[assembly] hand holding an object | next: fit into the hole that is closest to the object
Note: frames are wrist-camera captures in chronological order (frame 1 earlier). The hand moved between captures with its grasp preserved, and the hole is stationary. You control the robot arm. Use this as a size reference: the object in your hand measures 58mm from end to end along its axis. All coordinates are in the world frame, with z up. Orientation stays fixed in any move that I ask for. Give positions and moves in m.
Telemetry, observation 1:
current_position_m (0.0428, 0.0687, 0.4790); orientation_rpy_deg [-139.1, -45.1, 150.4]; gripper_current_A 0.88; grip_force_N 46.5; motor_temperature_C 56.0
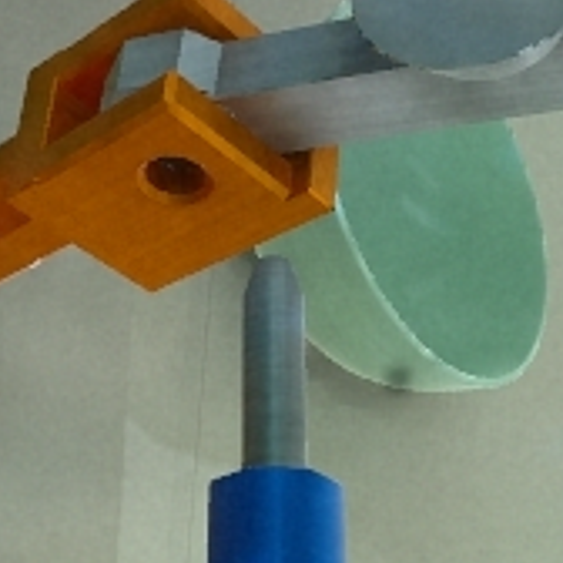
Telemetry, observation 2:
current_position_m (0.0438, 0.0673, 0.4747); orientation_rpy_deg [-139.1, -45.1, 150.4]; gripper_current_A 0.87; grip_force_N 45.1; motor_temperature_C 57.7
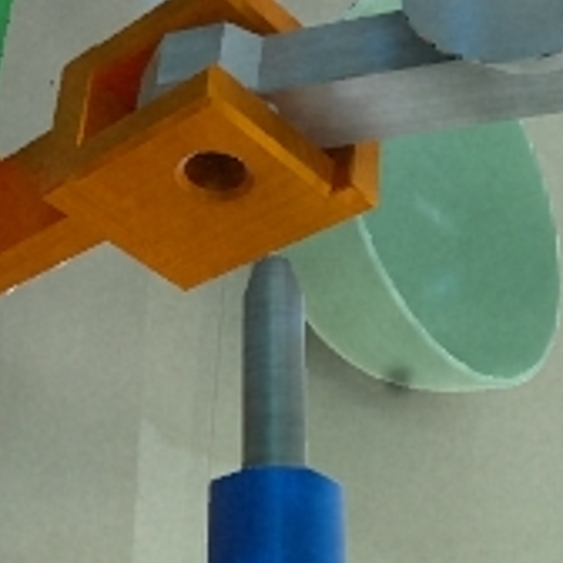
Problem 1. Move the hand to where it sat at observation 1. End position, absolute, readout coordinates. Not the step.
(0.0428, 0.0687, 0.4790)
